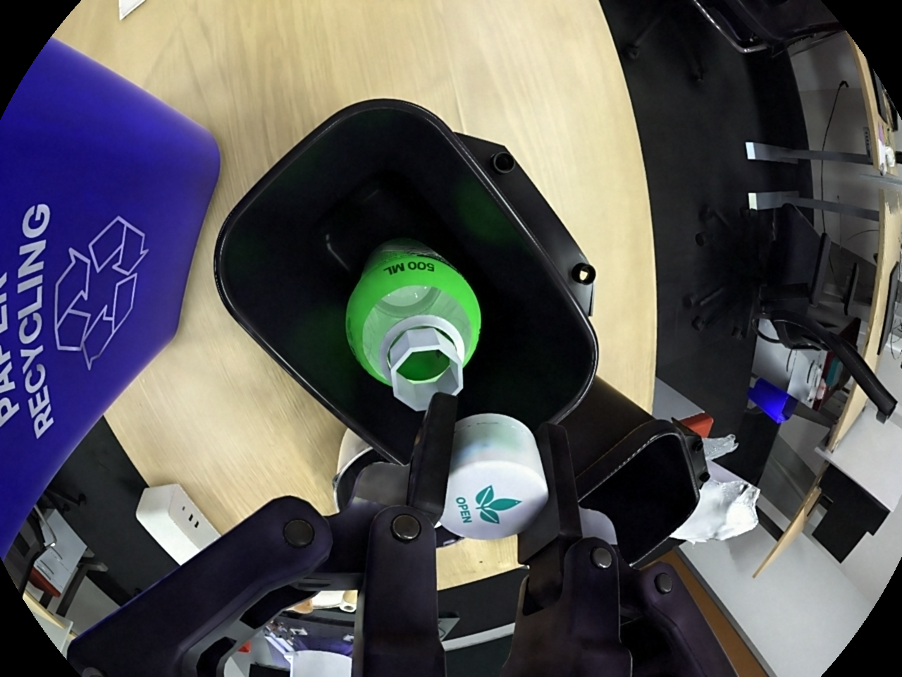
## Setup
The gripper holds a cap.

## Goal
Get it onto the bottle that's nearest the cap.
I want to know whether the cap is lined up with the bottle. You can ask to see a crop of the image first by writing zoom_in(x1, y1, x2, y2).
zoom_in(340, 270, 570, 500)
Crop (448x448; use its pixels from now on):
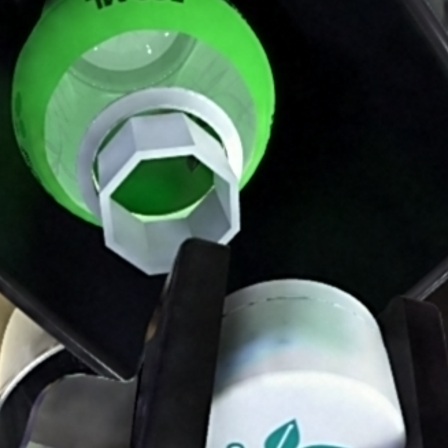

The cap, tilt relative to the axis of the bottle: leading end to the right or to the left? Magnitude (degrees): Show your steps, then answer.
Leading end at (284, 360)
10 mm back along its center line: (288, 404)
If it were straight, that would be at (303, 403)
The difference has a component of 14.4 px to the left
At about 7.24 px/mm, that's 14.4 / 7.24 = 2.0 mm
Its back end leans asin(2.0 / 10) = 12° that way, so its leading end points to the right
So: 12° right

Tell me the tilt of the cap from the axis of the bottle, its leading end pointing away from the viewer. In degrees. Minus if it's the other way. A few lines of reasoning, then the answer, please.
Leading end at (284, 360)
10 mm back along its center line: (288, 404)
If it were straight, that would be at (303, 403)
The difference has a component of 3.0 px toward the viewer
At about 4.9 px/mm, that's 3.0 / 4.9 = 0.6 mm
Its back end leans asin(0.6 / 10) = 3° that way, so its leading end points away from the viewer
So: 3

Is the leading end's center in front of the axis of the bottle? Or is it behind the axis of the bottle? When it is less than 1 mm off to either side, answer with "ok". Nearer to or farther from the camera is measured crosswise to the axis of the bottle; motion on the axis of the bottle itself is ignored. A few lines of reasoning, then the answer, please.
Leading end at (284, 360), bottle at (171, 212)
Gap along the axis ≈ 22.5 mm
Pushed straight on, it lands at (251, 282)
Its miss has a component of 92.1 px away from the viewer
Scale that way ≈ 5.0 px/mm
Offset = 92.1 / 5.0 = 18.4 mm
So: behind
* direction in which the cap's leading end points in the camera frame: [0.03, -0.34, 0.94]
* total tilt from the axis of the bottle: 12°
